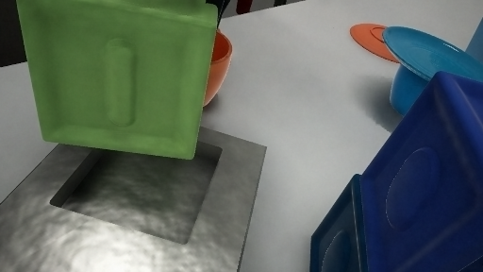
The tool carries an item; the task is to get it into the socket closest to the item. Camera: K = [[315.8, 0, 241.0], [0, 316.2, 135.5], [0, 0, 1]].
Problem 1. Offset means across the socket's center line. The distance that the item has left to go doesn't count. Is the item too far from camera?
Yes

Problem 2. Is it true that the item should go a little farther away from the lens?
No

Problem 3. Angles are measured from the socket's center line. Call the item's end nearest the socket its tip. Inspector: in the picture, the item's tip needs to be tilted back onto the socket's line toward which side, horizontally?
Right

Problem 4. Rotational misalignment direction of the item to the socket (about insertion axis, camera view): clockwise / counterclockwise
counterclockwise

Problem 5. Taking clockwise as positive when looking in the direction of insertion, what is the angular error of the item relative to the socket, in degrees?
-13°

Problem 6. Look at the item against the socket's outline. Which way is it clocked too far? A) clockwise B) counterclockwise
B

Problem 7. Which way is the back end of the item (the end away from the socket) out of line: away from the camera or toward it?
Away from the camera

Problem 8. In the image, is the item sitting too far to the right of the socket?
No

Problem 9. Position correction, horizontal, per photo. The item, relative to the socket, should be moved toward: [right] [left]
Right

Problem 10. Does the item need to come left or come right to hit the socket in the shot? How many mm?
Right, 4.9 mm
